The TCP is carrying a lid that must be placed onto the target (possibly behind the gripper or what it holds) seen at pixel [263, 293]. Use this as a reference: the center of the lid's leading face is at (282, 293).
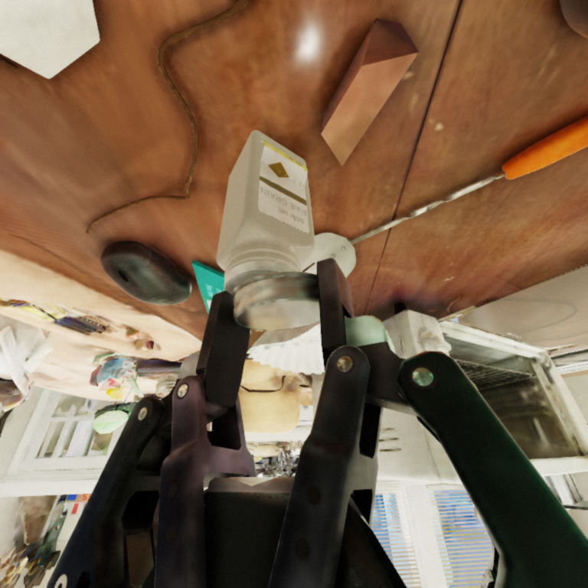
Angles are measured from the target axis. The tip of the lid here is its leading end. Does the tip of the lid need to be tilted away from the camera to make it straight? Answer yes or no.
yes
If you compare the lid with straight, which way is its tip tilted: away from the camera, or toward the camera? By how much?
Toward the camera, 9.1 degrees
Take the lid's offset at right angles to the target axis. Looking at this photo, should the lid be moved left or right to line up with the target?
It should be moved left.
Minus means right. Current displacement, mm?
-8.7 mm
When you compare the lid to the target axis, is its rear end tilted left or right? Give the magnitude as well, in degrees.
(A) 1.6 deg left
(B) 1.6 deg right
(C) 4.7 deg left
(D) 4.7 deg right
D
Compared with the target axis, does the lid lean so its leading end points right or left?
left
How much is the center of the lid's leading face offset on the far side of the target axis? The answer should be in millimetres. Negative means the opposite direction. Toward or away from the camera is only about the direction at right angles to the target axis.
-10.9
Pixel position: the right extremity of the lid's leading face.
(330, 290)
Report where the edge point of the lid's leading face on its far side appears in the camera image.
(280, 310)
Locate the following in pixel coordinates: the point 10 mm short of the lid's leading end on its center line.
(284, 314)
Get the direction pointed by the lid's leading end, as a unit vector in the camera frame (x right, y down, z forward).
[-0.10, -0.92, 0.38]
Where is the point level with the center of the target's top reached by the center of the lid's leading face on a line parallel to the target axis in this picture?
(282, 281)
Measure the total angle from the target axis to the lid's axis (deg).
10.2 deg
